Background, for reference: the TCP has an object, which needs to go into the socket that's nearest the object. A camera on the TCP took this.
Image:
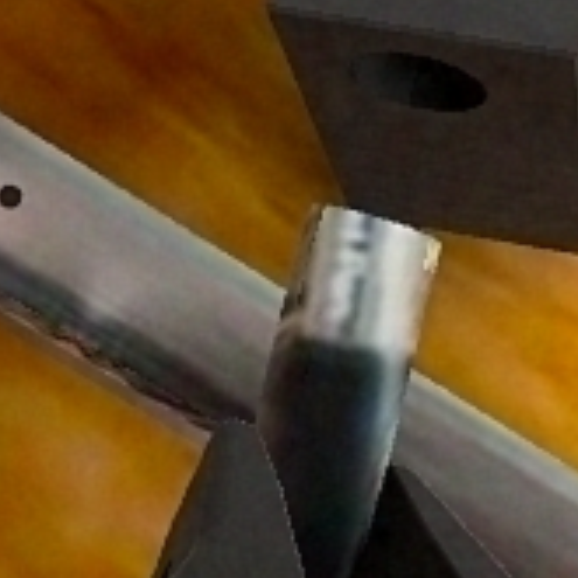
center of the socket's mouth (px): [416, 82]
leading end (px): [375, 222]
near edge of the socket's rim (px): [422, 55]
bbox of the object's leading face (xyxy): [310, 204, 441, 241]
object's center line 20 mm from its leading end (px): [322, 426]
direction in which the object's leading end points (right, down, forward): [0.25, -0.95, 0.20]
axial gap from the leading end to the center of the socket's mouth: 1.43 cm
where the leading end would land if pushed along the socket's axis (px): [407, 88]
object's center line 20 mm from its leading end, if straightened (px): [328, 424]

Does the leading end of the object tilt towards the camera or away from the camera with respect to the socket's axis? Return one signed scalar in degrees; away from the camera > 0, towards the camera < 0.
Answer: -10

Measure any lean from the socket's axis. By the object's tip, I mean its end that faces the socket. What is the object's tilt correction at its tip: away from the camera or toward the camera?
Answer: The tip needs 10° away from the camera.

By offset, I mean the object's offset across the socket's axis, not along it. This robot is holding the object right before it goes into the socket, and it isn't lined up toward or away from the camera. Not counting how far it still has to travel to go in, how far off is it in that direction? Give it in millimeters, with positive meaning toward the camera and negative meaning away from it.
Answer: -2.3 mm

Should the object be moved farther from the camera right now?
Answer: No
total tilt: 11°
